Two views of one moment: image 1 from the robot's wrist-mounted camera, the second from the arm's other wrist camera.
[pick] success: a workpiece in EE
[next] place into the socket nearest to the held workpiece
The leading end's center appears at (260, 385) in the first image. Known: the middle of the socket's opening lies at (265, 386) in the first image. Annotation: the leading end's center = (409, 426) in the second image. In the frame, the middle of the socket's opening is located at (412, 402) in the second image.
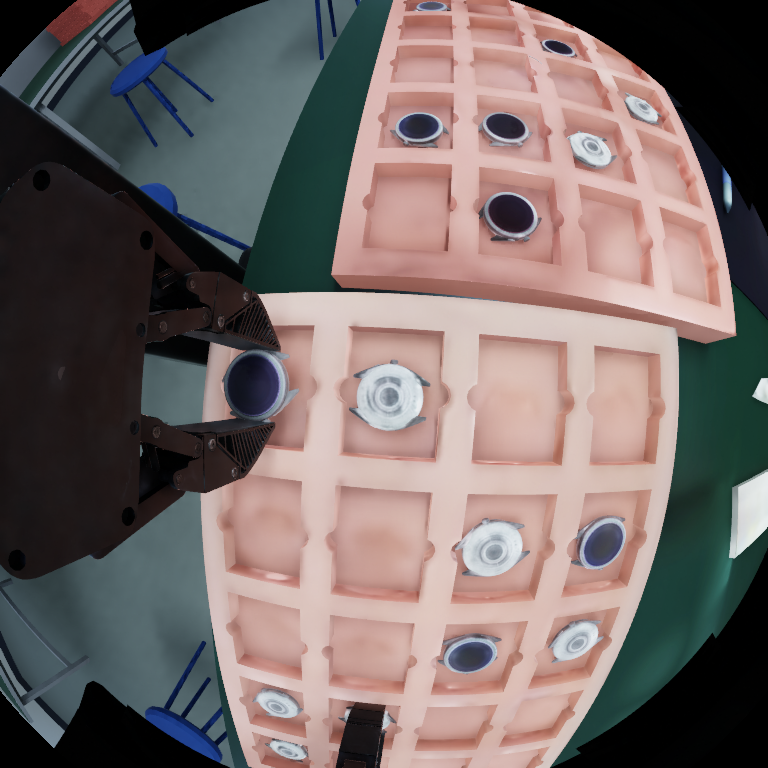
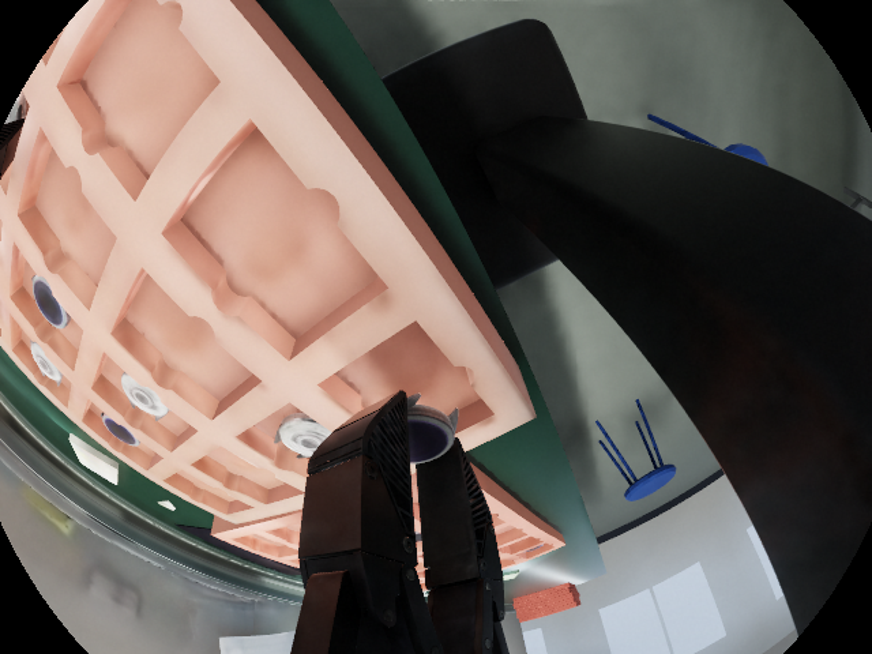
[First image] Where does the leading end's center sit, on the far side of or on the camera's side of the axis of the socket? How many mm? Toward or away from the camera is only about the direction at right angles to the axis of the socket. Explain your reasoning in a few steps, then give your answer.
The first image: leading end at (260, 385), socket at (265, 386)
The second image: leading end at (409, 426), socket at (412, 402)
Let g be the gap along the axis, d the offset away from the first image's camera, and s the offset downward in the first image
s ≈ -0.1 mm
In the first image it looks 3.5 mm out along the axis: 0.44 g + 0.9 d = 3.5
In the second image it looks 12.0 mm out along the axis: 0.76 g - 0.33 d - 0.56 s = 12.0
Solving: g = 14.4 mm, d = -3.1 mm
Answer: 3.1 mm to the camera's side
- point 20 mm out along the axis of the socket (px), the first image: (251, 384)
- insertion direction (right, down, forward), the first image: [0.10, 0.05, 0.99]
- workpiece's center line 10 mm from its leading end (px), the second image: (410, 443)
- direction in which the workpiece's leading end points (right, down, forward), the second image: [-0.11, -0.58, 0.81]
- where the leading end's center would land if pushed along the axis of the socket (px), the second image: (407, 404)
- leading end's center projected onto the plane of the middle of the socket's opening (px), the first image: (270, 386)

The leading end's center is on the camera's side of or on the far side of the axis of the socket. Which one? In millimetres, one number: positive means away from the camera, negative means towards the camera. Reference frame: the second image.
+1.7

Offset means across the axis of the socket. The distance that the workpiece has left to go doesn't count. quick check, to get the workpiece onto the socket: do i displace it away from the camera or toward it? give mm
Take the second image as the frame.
toward the camera, 1.7 mm

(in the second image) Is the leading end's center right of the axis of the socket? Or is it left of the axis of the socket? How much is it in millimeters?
2.6 mm left

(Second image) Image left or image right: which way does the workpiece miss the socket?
Image left

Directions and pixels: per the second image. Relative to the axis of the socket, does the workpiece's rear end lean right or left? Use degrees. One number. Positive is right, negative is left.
-1
